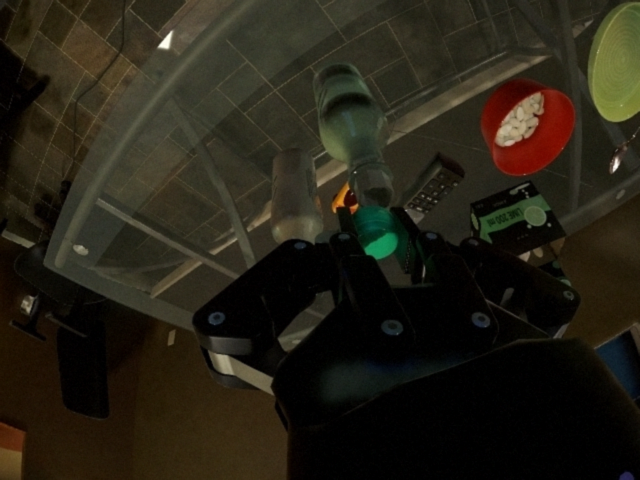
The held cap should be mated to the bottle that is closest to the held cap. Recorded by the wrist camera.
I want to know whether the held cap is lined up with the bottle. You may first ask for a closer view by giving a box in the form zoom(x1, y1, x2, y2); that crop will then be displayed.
zoom(320, 170, 420, 270)
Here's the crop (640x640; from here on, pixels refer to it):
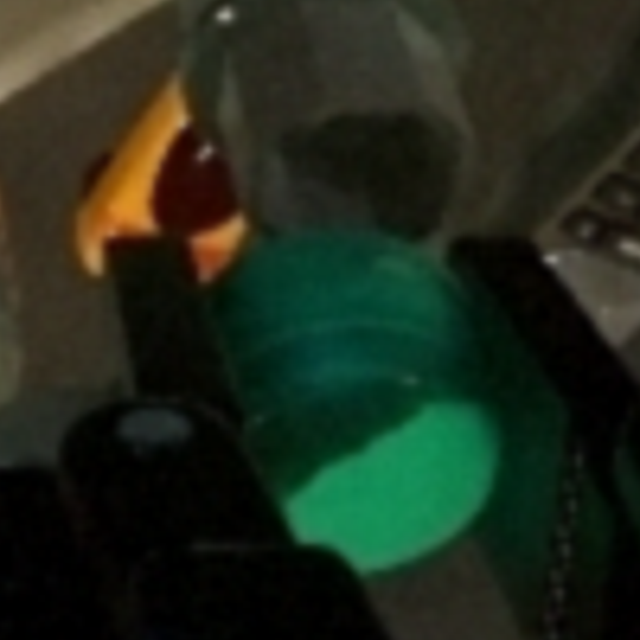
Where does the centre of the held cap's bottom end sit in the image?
(322, 338)
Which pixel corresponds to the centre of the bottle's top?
(361, 184)
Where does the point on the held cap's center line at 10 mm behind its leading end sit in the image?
(338, 425)
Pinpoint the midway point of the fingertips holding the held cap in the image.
(312, 331)
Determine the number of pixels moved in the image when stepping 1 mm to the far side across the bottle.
8.1
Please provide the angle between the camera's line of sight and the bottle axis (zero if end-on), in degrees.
47°
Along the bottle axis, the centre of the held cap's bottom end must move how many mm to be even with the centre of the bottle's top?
7.4 mm
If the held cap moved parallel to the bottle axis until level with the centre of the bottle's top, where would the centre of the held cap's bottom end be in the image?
(306, 275)
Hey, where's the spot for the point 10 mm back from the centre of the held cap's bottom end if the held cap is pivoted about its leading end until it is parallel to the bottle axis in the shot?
(345, 429)
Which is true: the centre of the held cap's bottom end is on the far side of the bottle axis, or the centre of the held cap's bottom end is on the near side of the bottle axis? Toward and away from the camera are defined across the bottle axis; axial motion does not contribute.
far side
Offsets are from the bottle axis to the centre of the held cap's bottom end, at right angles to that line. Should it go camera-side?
Yes.
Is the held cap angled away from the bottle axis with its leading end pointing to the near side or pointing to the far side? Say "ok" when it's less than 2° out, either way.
far side
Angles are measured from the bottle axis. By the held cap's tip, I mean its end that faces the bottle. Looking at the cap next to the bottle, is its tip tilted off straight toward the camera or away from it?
Its tip is tilted off away from the camera.
